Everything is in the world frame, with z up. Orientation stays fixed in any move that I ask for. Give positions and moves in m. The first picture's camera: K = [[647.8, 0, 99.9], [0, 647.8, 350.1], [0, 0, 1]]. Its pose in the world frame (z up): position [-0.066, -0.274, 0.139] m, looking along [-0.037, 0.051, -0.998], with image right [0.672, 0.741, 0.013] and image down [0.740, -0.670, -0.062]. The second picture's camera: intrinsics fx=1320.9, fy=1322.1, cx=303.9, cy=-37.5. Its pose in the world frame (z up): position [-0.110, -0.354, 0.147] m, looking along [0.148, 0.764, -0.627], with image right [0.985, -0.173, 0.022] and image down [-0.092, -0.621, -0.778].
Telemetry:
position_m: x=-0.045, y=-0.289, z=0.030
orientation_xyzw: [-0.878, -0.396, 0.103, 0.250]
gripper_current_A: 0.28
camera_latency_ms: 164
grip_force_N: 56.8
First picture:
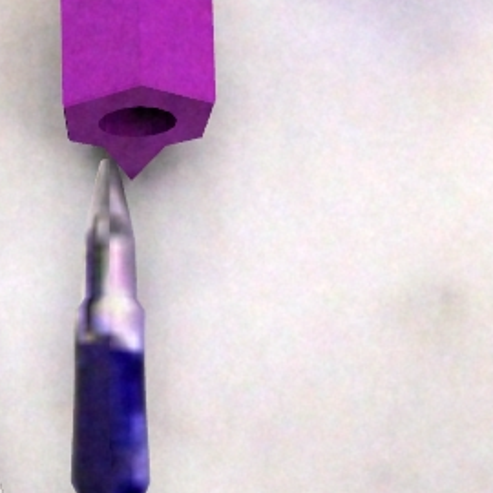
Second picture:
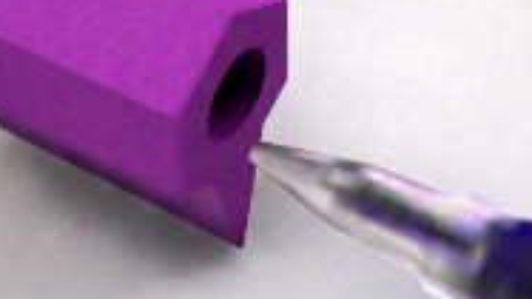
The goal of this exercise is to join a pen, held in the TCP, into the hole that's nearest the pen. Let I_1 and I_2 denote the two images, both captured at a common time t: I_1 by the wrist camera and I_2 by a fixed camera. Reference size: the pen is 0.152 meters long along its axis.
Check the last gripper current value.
0.28 A
